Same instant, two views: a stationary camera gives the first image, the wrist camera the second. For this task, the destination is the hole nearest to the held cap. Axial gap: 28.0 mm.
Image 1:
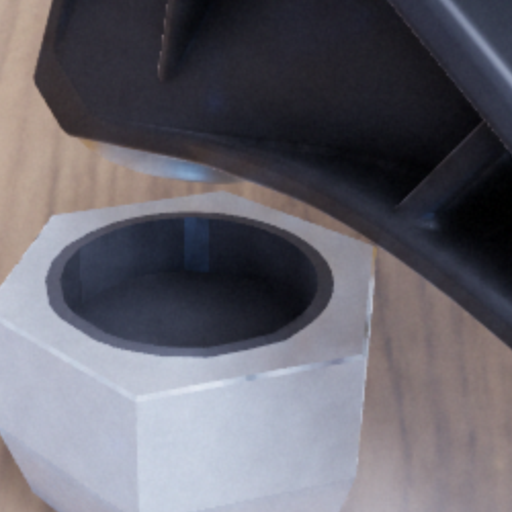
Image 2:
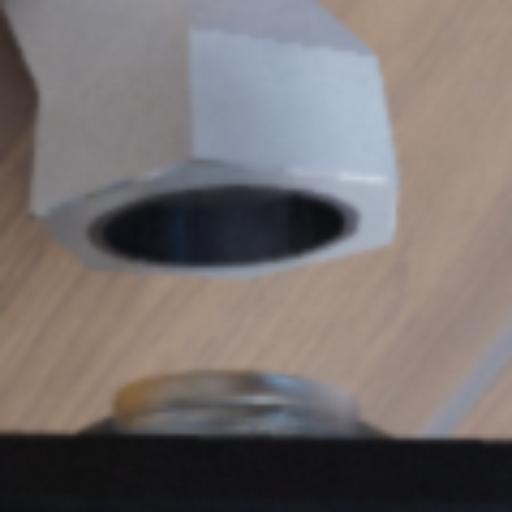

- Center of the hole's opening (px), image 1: (187, 275)
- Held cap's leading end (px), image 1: (191, 131)
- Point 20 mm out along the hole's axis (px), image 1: (187, 171)
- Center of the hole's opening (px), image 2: (224, 232)
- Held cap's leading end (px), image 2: (237, 400)
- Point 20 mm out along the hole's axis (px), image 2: (230, 350)
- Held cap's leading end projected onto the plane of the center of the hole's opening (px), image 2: (228, 228)
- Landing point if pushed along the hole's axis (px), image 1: (192, 281)
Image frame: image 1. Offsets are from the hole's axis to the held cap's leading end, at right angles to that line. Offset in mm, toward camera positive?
1.9 mm
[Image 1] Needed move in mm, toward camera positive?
-1.9 mm
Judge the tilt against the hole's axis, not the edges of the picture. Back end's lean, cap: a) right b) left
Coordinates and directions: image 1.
a
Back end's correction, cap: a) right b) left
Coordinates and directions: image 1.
b
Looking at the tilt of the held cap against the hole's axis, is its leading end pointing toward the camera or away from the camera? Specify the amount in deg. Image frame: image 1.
Away, 0.9°
